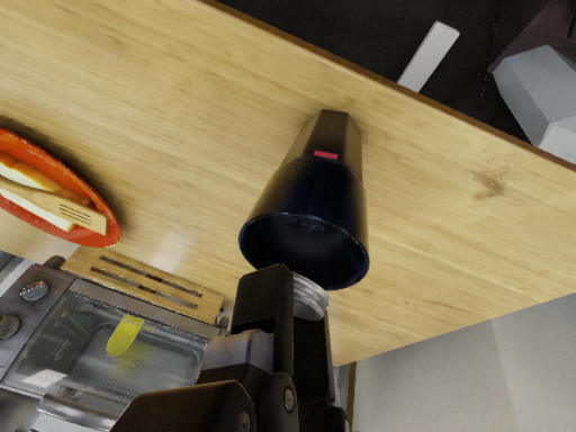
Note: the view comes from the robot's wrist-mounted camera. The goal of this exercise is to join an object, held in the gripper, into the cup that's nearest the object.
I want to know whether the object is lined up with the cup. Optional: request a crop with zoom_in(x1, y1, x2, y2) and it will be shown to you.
zoom_in(170, 20, 510, 360)
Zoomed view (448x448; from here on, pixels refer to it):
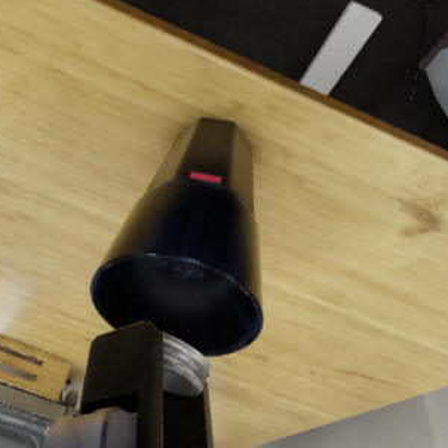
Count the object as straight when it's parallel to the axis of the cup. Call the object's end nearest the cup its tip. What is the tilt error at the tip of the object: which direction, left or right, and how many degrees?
Right, 9.7°
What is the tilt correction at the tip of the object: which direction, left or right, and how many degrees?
Left, 9.7°
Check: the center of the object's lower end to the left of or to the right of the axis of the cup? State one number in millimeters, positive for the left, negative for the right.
-0.7
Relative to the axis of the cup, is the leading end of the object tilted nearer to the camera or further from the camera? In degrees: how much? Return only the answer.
nearer, 9.1°
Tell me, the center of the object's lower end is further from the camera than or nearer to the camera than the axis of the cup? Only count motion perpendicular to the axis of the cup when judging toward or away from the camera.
nearer
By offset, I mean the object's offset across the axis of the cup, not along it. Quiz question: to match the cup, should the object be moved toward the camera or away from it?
Away from it
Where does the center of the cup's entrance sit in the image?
(172, 314)
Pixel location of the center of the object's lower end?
(165, 349)
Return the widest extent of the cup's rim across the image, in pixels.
169 px
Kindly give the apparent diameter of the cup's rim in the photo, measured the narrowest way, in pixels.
91 px
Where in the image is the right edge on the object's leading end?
(209, 369)
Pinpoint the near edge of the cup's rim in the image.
(184, 261)
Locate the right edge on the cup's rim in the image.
(254, 334)
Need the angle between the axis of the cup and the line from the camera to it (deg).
58.0°
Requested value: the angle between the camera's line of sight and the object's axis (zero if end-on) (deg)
73.0°
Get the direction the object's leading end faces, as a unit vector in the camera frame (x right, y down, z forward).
[0.40, -0.77, 0.49]
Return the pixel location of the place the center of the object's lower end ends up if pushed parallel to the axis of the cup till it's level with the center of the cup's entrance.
(182, 277)
